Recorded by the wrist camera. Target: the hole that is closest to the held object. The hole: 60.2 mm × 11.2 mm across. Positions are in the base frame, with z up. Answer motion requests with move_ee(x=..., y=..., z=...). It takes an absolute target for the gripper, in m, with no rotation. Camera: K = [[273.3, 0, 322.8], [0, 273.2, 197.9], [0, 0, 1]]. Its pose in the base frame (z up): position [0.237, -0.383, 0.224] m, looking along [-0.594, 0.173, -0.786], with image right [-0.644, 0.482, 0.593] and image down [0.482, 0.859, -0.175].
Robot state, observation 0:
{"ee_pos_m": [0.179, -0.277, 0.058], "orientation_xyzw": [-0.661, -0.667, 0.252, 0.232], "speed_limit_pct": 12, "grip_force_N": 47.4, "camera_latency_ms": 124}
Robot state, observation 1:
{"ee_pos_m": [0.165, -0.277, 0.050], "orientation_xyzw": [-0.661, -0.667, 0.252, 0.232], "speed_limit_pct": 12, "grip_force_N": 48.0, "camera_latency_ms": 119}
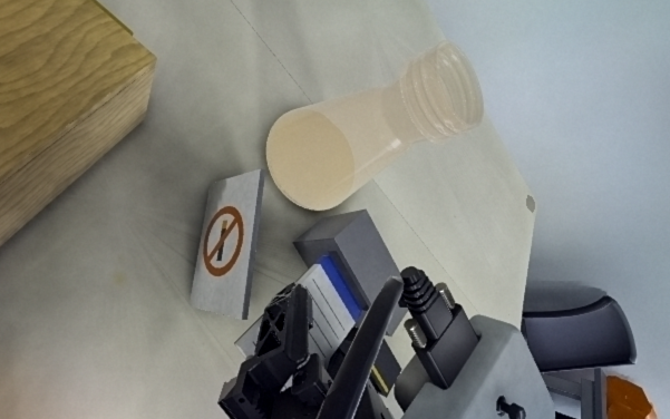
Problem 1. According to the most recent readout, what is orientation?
[-0.661, -0.667, 0.252, 0.232]
